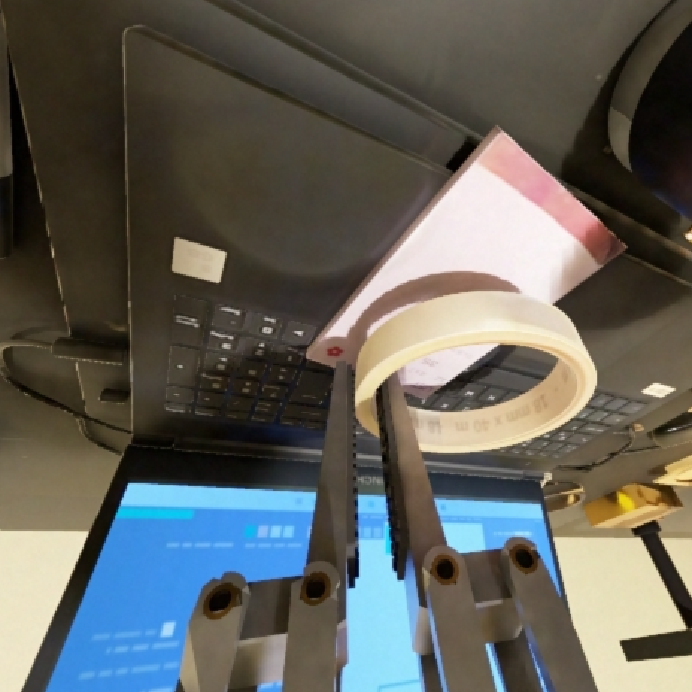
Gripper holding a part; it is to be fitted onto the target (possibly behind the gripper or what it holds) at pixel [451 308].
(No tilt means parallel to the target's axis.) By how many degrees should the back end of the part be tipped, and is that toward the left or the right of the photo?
5.1°, toward the right.
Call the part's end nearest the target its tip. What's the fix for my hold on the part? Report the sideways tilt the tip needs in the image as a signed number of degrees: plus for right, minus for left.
-5.1°
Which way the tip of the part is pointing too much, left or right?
It points too much to the right.
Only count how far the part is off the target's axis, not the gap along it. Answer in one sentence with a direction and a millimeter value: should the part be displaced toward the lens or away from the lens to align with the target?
It should be displaced 12.3 mm toward the lens.
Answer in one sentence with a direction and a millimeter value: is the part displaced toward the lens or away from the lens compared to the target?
It is displaced 12.3 mm away from the lens.
